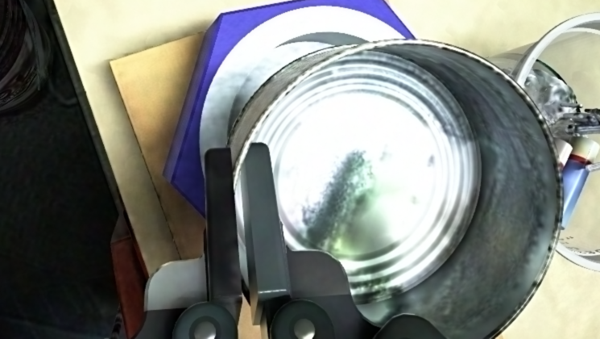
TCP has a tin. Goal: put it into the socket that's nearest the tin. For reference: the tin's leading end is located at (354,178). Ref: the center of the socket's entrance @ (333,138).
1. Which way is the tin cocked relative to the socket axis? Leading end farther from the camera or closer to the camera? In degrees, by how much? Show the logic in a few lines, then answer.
Leading end at (354,178)
30 mm back along its center line: (392,207)
If it were straight, that would be at (408,187)
The difference has a component of 12.8 px closer to the camera
At about 3.47 px/mm, that's 12.8 / 3.47 = 3.7 mm
Its rear end leans asin(3.7 / 30) = 7° that way, so its leading end points farther from the camera
Final answer: farther, 7°
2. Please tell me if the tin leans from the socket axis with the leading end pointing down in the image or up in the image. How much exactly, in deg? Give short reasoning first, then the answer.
Leading end at (354,178)
30 mm back along its center line: (392,207)
If it were straight, that would be at (408,187)
The difference has a component of 21.2 px down in the image
At about 3.97 px/mm, that's 21.2 / 3.97 = 5.3 mm
Its rear end leans asin(5.3 / 30) = 10° that way, so its leading end points up in the image
Final answer: up, 10°
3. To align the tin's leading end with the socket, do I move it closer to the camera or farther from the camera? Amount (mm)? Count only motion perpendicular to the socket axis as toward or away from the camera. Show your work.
Leading end at (354,178), socket at (333,138)
Gap along the axis ≈ 37.1 mm
Pushed straight in, it lands at (310,169)
Its miss has a component of 20.7 px closer to the camera
Scale that way ≈ 2.37 px/mm
Offset = 20.7 / 2.37 = 8.7 mm
Final answer: farther, 8.7 mm
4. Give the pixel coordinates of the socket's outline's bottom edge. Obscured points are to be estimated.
(324,249)
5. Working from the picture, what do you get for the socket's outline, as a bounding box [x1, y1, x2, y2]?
[227, 32, 428, 249]
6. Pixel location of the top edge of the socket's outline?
(342,32)
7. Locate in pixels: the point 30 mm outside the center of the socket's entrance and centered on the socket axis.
(371,139)
